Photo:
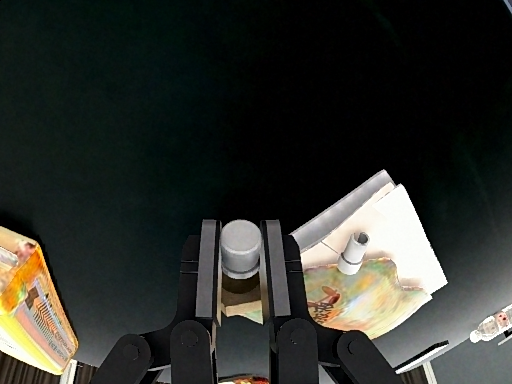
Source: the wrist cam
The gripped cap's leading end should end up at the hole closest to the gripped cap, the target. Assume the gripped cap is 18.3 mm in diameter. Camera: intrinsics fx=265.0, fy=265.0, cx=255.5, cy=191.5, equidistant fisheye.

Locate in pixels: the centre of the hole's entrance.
(238, 271)

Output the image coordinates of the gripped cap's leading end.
(239, 259)

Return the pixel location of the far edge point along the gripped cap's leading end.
(241, 241)

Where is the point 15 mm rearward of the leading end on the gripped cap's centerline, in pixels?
(240, 241)

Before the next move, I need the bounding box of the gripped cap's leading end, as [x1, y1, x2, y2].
[218, 241, 261, 279]

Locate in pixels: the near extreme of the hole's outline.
(237, 294)

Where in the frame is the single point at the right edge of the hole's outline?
(262, 272)

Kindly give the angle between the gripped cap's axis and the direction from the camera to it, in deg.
27 degrees

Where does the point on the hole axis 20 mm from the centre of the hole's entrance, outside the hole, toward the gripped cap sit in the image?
(239, 255)

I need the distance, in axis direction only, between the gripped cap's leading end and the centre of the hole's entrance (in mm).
14.2 mm

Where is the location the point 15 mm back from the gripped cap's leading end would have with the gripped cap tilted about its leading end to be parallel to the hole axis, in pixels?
(241, 244)

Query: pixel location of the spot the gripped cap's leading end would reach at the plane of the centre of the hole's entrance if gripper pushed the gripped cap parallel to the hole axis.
(239, 270)

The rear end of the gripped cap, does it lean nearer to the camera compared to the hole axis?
no

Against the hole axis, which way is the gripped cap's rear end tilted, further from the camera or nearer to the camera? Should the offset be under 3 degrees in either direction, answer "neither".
further
